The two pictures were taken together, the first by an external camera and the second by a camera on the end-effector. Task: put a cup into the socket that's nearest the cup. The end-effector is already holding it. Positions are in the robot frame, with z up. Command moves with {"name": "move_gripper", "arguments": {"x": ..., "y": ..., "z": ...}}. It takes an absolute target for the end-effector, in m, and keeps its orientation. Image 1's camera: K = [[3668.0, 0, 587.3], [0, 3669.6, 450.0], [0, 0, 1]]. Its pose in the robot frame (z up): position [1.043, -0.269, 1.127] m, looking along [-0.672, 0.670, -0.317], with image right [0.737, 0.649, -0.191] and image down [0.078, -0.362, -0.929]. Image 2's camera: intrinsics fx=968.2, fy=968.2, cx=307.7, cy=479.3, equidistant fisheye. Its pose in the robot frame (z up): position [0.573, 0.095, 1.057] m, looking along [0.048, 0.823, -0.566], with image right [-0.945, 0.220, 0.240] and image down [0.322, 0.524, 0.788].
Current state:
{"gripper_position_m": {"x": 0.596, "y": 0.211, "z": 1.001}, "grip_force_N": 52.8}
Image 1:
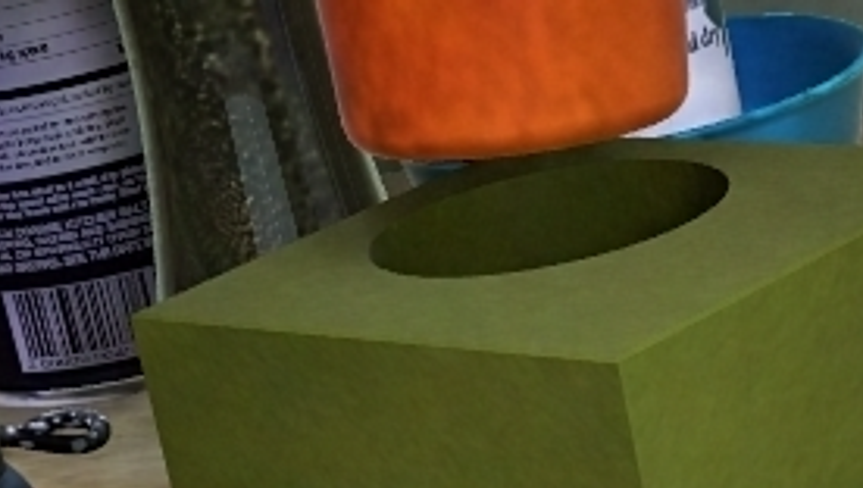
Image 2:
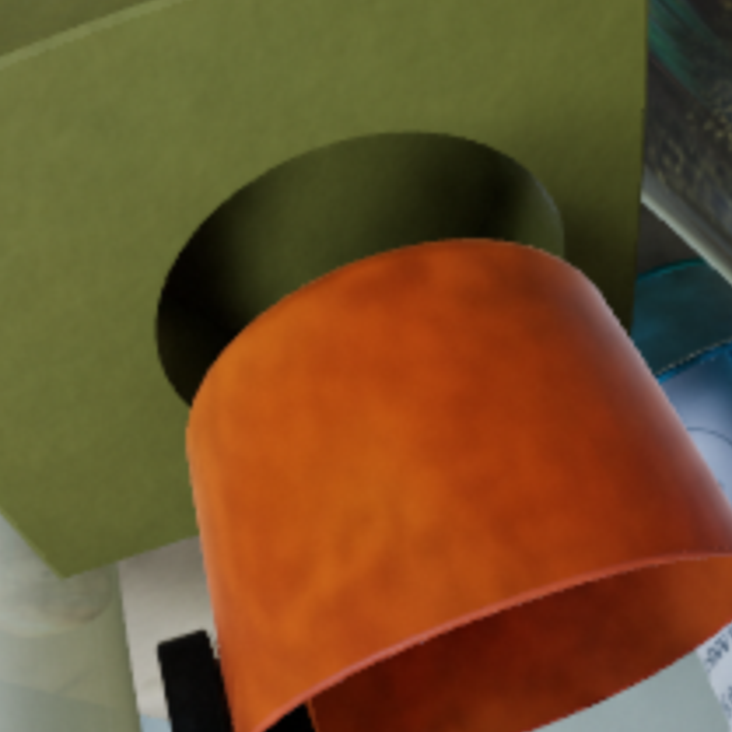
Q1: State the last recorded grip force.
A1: 52.8 N

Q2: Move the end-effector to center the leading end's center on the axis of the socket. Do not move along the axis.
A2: {"name": "move_gripper", "arguments": {"x": 0.595, "y": 0.215, "z": 1.001}}
